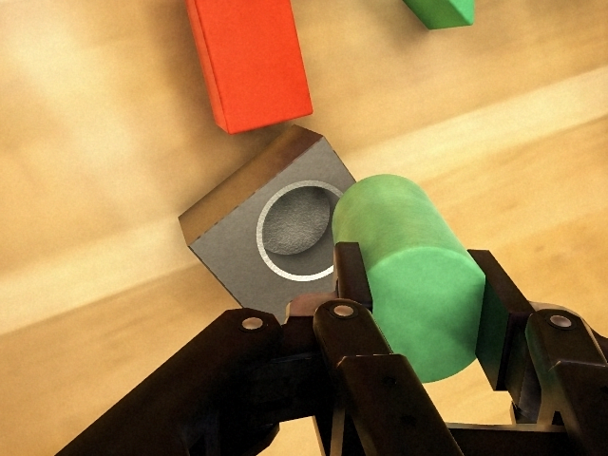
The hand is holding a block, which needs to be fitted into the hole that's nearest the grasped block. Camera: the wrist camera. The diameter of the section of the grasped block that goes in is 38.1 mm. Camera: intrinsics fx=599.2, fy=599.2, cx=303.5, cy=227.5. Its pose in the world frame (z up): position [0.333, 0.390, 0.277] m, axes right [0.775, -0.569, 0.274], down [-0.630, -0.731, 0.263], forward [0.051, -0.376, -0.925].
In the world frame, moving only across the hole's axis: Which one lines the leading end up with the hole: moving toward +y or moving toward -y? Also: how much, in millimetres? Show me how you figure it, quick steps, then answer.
Move to the right ≈ -19.5 mm, along [0.81, -0.59, 0.00]
Move toward the bottom of the picture ≈ 10.9 mm, along [-0.59, -0.81, 0.00]
y: -19.5 × -0.59 + 10.9 × -0.81 = 2.7 mm
=> +y, 2.7 mm

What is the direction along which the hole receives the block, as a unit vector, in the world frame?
[0.00, 0.00, -1.00]

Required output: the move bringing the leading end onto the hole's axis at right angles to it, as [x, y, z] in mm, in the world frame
[-22.2, 2.7, 0.0]

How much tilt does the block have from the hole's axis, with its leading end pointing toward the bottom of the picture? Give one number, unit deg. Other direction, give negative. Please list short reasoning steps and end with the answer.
Leading end at (383, 223)
50 mm back along its center line: (404, 279)
If it were straight, that would be at (451, 267)
The difference has a component of 10.2 px toward the bottom of the picture
At about 3.23 px/mm, that's 10.2 / 3.23 = 3.2 mm
Its tail end leans asin(3.2 / 50) = 4° that way, so its leading end points toward the top of the picture
=> -4

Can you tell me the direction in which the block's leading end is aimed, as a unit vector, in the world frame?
[0.26, -0.11, -0.96]

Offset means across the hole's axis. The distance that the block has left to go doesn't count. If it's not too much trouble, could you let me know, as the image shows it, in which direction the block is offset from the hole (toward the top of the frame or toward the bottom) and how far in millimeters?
Toward the top of the frame, 10.9 mm

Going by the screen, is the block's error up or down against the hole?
The error is up on the screen.

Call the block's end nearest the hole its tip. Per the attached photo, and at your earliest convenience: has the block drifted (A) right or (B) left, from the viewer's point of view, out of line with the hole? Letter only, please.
A

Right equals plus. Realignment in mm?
-19.5 mm

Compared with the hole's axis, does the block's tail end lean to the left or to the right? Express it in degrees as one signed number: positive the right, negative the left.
-16
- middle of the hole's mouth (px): (307, 231)
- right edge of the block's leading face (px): (434, 224)
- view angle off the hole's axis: 23°
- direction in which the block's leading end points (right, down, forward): [0.00, -0.33, 0.94]
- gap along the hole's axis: 33.0 mm
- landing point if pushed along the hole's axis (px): (352, 203)
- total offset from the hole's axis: 22.3 mm
